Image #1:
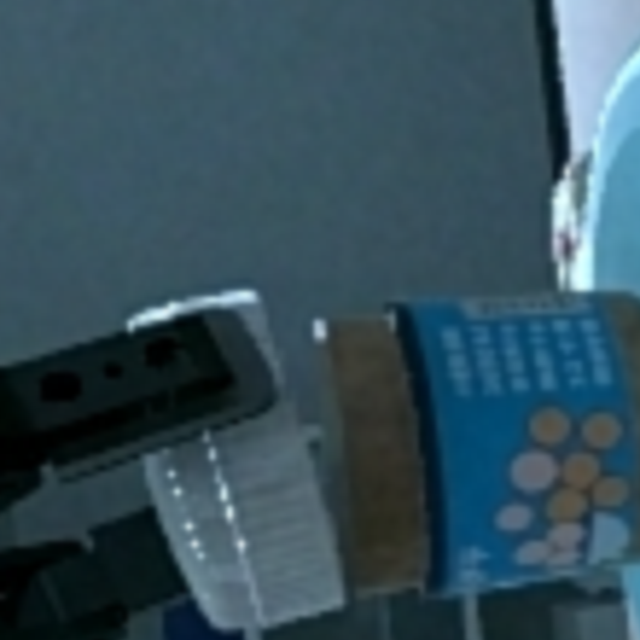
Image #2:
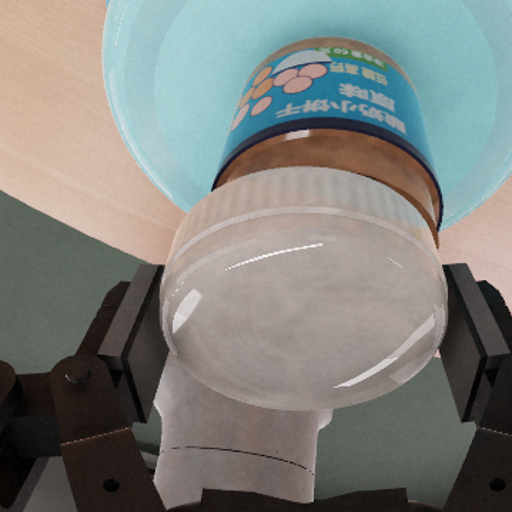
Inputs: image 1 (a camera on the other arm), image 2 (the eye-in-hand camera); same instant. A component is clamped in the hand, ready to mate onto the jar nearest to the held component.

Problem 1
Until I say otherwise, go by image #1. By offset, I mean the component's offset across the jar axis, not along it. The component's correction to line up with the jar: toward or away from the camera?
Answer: Away

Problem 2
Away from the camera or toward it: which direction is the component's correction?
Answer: Away from the camera.

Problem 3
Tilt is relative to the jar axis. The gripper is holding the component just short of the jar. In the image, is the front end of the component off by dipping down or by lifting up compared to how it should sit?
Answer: up

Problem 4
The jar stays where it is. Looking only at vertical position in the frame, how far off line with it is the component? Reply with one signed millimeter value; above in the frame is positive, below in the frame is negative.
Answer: +3 mm

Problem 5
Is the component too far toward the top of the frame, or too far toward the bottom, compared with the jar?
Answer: Too far toward the top

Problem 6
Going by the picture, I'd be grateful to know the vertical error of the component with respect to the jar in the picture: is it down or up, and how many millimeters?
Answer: Up, 3 mm
